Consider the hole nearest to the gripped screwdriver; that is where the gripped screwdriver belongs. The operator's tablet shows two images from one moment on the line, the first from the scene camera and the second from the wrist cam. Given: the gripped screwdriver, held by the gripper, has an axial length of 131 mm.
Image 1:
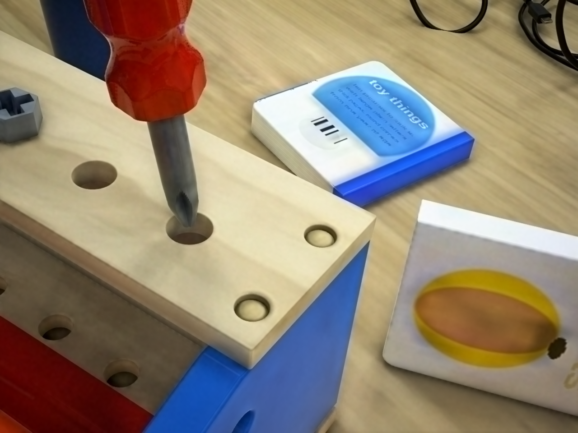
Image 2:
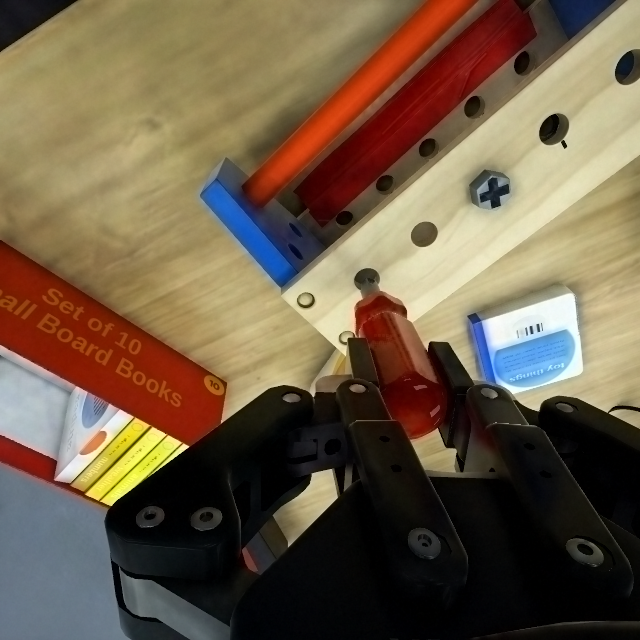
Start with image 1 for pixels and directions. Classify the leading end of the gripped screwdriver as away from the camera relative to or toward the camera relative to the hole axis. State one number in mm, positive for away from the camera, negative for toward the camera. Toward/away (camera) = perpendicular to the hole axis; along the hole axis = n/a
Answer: -1
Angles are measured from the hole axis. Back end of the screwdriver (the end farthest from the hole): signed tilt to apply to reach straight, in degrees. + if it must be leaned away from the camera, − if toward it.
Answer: 5°
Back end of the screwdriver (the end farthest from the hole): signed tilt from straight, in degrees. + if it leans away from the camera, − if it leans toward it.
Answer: -5°
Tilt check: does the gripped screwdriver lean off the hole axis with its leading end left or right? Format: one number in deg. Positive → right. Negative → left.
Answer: 8
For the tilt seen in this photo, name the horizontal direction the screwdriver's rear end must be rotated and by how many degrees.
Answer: Right, 8°
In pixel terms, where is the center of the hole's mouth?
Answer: [189, 227]
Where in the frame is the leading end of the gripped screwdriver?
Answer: [188, 223]
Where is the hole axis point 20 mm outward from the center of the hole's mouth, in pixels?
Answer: [189, 178]
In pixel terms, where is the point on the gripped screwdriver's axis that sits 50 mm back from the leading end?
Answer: [161, 99]
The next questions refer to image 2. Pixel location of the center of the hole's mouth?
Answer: [367, 279]
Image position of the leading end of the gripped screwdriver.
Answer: [366, 281]
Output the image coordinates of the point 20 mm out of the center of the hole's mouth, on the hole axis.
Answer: [372, 296]
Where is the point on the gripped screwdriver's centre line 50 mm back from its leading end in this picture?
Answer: [378, 313]
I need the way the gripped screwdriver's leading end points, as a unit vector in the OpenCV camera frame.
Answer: [-0.01, -0.39, 0.92]
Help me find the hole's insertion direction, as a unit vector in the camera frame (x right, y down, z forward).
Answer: [-0.07, -0.52, 0.85]
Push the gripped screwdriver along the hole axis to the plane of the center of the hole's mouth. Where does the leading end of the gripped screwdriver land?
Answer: [366, 279]
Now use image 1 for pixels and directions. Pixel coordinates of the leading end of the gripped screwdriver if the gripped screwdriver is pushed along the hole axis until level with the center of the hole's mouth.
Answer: [188, 228]
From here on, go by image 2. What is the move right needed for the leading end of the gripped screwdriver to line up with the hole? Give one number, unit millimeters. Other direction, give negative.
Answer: 0
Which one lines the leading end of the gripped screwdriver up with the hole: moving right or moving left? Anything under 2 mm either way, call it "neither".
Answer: neither
